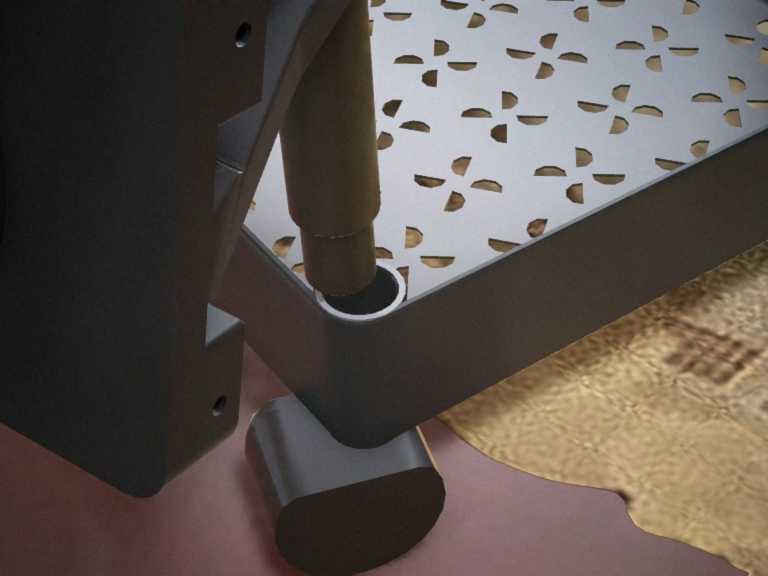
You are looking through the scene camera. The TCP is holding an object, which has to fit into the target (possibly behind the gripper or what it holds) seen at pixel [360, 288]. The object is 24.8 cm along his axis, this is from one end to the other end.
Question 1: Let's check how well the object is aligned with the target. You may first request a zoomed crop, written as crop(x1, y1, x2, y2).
crop(180, 80, 460, 360)
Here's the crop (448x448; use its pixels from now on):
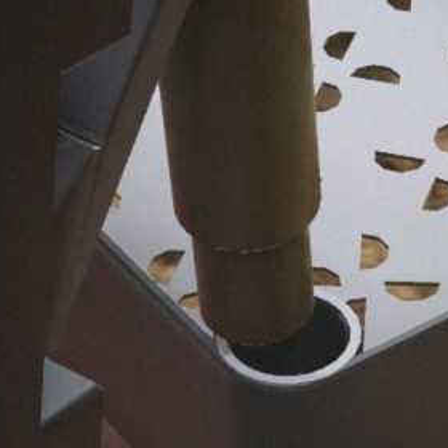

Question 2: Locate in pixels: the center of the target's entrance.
(288, 334)

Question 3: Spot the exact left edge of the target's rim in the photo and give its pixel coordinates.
(229, 336)

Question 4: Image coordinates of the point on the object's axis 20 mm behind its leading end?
(245, 182)

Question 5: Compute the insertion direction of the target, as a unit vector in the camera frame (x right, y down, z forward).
[0.01, 0.74, 0.67]

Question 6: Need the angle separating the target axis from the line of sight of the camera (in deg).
48

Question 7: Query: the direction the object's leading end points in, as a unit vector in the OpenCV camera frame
[0.05, 0.69, 0.73]

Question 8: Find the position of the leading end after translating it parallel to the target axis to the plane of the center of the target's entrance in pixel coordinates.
(258, 326)

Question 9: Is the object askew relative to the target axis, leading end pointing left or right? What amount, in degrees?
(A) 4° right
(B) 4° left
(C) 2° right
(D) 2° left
C

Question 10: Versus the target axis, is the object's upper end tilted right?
No

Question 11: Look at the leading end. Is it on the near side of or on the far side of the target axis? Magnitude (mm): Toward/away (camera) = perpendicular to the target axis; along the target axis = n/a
1 mm to the far side

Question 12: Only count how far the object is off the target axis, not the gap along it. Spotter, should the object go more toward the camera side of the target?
Yes

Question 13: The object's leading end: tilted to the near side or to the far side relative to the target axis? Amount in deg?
4° to the far side

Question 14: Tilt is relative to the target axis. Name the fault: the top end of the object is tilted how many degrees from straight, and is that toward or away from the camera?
4 degrees toward the camera
